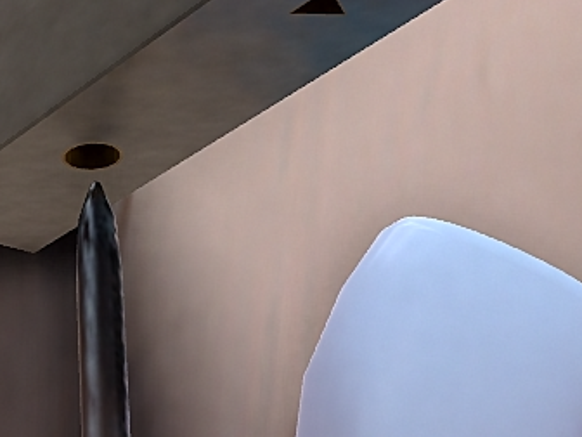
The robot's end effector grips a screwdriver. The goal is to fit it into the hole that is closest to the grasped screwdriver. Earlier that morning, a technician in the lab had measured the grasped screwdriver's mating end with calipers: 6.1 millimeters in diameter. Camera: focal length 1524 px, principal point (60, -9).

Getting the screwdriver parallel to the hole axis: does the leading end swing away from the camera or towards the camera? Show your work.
If it were straight, the screwdriver would be seen about 64° from end-on
It's seen about 56° from end-on
Its rear end leans 64 - 56 = 8° towards the camera, so its leading end points away from the camera
Final answer: Towards

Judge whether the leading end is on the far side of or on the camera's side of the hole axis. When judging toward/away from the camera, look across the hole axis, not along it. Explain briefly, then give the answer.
Leading end at (95, 182), hole at (92, 156)
Gap along the axis ≈ 2.3 mm
Pushed straight in, it lands at (94, 167)
Its miss has a component of 11.0 px away from the camera
Scale that way ≈ 3.37 px/mm
Offset = 11.0 / 3.37 = 3.3 mm
Final answer: Far side
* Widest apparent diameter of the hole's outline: 55 px
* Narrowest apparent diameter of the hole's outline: 25 px
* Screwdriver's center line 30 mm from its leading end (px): (104, 387)
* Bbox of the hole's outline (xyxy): [64, 143, 120, 169]
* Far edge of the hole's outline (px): (93, 169)
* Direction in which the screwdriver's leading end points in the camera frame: [-0.02, -0.75, 0.66]
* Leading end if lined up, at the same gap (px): (93, 172)
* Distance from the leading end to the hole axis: 3.3 mm
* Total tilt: 8°
